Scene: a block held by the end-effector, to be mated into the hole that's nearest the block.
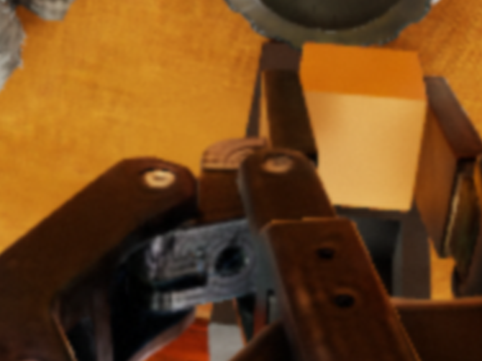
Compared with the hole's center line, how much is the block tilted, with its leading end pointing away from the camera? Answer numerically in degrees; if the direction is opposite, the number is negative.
-15
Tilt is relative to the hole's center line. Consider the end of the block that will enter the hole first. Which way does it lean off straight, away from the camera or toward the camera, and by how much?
Toward the camera, 15°
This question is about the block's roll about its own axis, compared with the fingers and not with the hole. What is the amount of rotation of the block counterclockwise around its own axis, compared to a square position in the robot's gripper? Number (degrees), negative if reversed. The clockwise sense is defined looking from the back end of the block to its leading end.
-9
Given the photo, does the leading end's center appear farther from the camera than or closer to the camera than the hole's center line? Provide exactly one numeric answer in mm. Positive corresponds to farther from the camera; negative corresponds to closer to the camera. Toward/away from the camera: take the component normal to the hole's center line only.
6
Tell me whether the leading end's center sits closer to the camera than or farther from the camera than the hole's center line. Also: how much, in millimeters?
6 mm farther
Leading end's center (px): [349, 175]
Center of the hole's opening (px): [340, 262]
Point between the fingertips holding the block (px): [349, 119]
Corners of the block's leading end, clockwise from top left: [296, 143], [404, 152], [410, 211], [287, 201]
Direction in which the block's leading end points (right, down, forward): [-0.03, 0.92, 0.39]
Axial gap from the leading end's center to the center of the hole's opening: 23 mm
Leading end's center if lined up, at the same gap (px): [350, 195]
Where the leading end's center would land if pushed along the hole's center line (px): [340, 242]
